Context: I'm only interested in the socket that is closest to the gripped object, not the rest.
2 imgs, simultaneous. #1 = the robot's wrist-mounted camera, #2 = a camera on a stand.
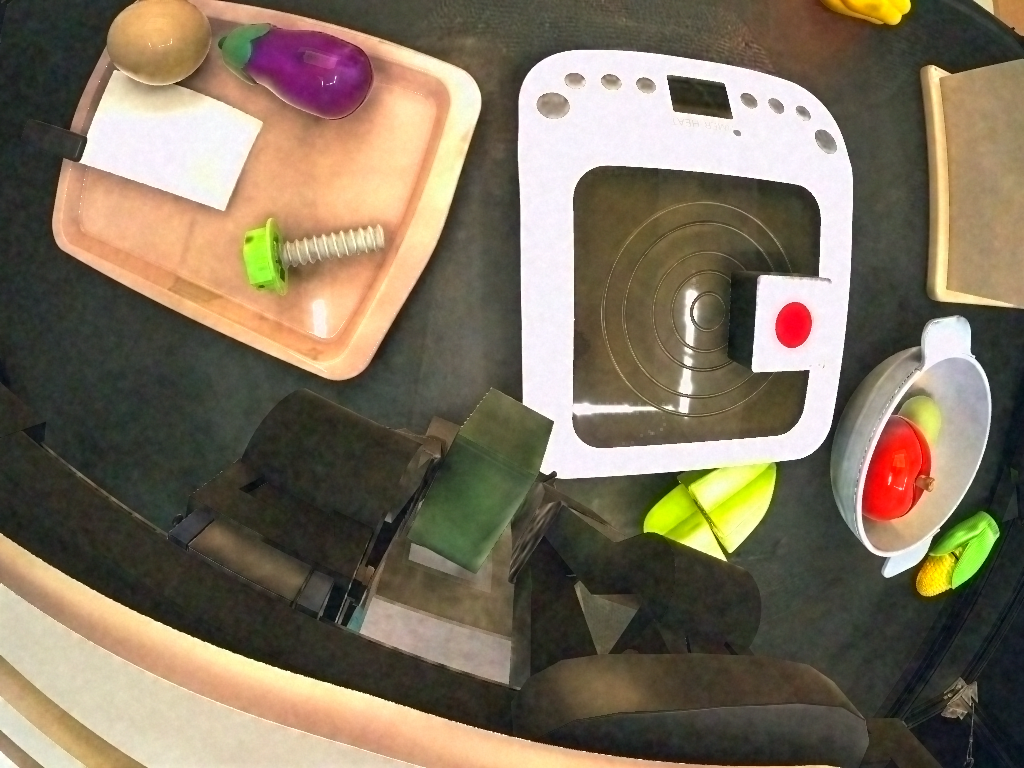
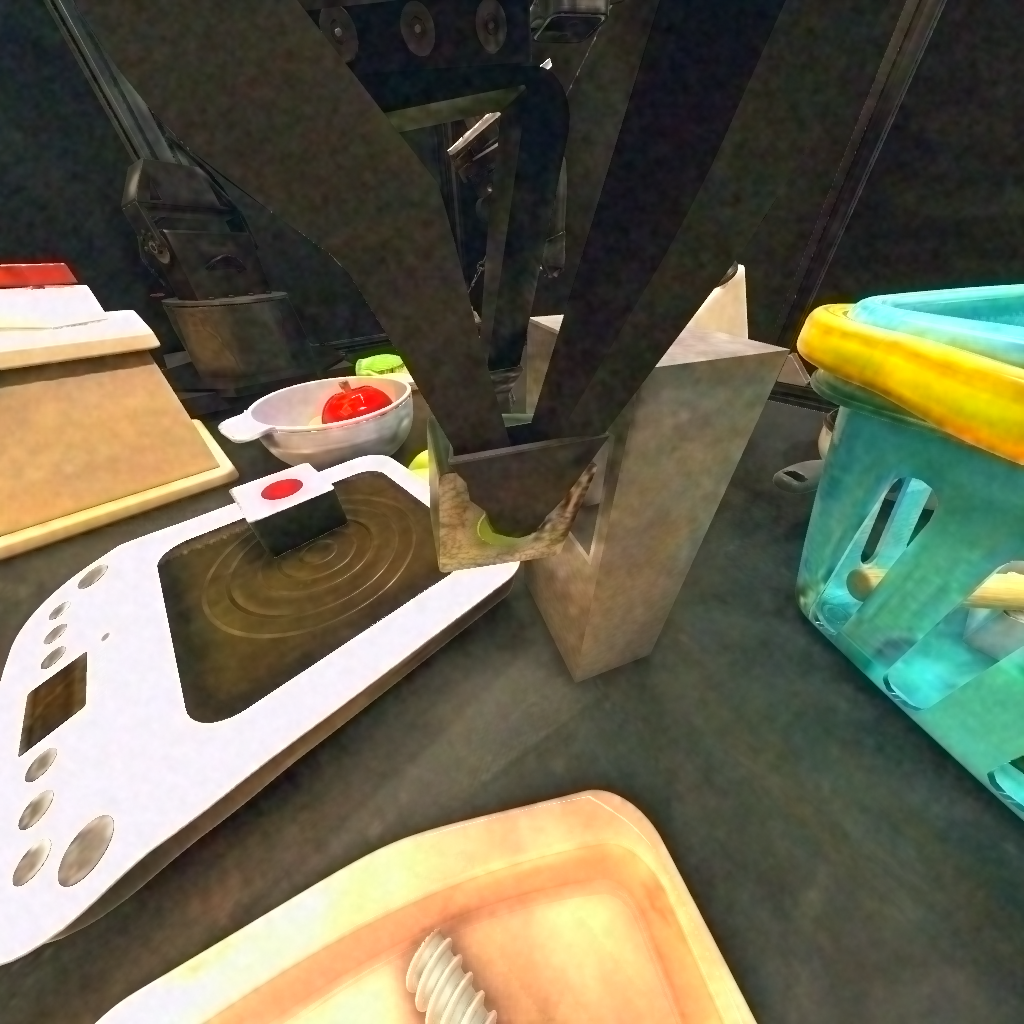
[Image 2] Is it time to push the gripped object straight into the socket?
No. Tilt the gripped object's back end 7 degrees toward the bottom of the picture and 2 degrees further from the camera, pivoting on its leading end. Turn it 11 degrees anticlockwise, as seen from its back end. Then push it straight in.
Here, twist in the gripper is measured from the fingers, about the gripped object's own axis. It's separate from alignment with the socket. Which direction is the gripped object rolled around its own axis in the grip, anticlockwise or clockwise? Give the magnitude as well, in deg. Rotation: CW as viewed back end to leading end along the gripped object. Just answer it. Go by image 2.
clockwise, 9 degrees
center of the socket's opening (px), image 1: [452, 534]
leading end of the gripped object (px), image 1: [458, 522]
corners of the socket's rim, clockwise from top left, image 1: [424, 491], [488, 515], [486, 586], [407, 558]
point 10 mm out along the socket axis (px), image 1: [464, 509]
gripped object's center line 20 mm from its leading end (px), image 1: [485, 473]
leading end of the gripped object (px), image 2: [562, 488]
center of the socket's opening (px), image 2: [578, 485]
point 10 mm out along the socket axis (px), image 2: [547, 492]
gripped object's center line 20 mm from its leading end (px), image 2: [496, 494]
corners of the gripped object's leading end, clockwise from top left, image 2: [565, 412], [599, 463], [559, 555], [537, 505]
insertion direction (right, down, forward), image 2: [0.94, -0.22, 0.25]
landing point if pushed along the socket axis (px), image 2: [578, 485]
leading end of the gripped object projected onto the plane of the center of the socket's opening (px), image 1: [452, 535]
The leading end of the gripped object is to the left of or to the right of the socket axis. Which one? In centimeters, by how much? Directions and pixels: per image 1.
0.00 cm
